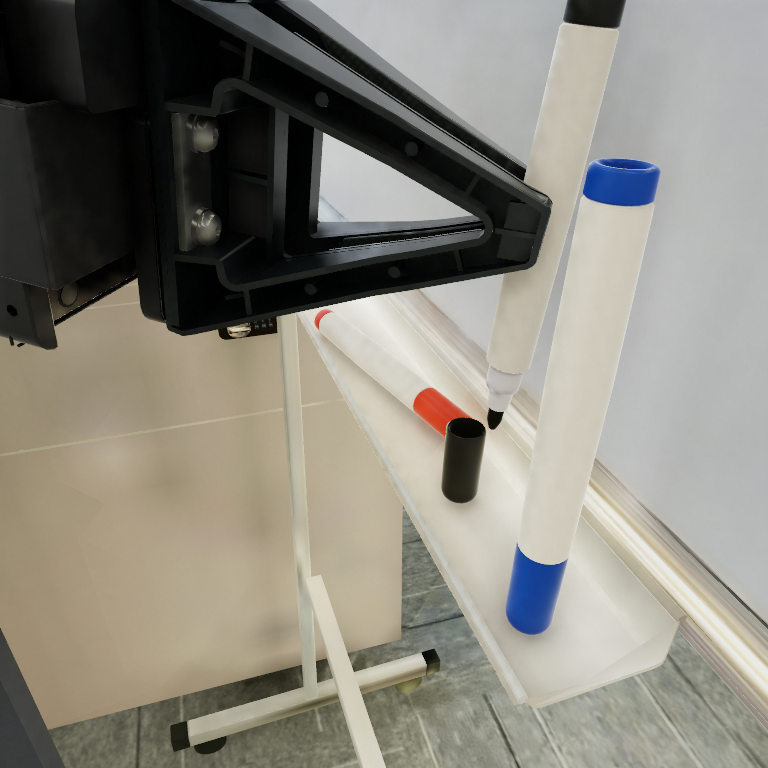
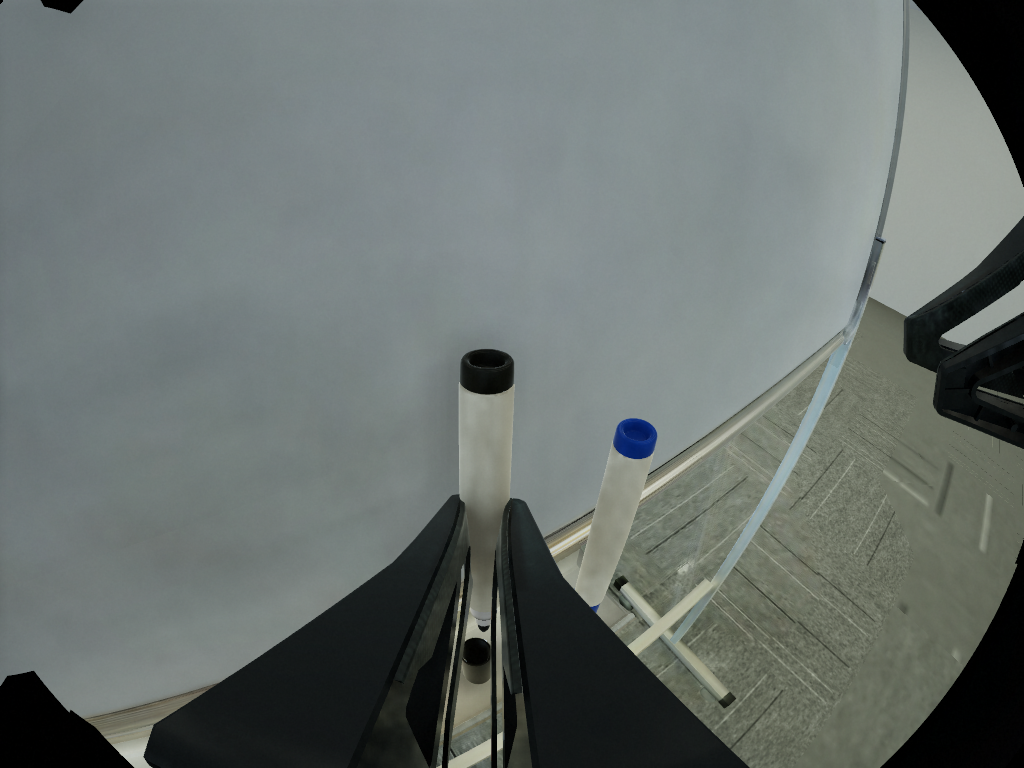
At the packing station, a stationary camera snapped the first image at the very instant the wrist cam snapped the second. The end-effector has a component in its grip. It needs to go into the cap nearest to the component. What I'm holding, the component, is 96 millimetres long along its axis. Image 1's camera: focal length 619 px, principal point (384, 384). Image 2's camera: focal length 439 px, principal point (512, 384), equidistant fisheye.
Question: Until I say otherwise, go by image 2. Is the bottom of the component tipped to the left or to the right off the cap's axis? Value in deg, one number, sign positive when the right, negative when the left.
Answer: -1
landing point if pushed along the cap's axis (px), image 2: (483, 633)
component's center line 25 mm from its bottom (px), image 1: (512, 344)
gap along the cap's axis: 3 mm
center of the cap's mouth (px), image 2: (475, 651)
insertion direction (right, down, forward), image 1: [0.00, 0.86, 0.51]

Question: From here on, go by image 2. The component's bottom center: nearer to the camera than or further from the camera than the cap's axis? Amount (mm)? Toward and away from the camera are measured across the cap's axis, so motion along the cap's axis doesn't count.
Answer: further, 7 mm

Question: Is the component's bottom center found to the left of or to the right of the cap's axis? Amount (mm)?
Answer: right, 3 mm

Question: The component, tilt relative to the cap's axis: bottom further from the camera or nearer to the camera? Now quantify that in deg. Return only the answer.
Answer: nearer, 6°

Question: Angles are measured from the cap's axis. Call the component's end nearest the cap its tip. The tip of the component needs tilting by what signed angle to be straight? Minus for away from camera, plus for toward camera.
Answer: -6°
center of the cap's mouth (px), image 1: (466, 428)
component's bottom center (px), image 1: (491, 428)
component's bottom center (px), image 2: (483, 630)
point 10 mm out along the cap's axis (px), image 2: (474, 640)
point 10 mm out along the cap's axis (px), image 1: (469, 396)
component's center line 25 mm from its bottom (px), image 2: (483, 588)
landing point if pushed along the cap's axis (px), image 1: (490, 437)

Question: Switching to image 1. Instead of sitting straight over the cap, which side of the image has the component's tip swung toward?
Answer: Left

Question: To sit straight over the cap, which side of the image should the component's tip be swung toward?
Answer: Right
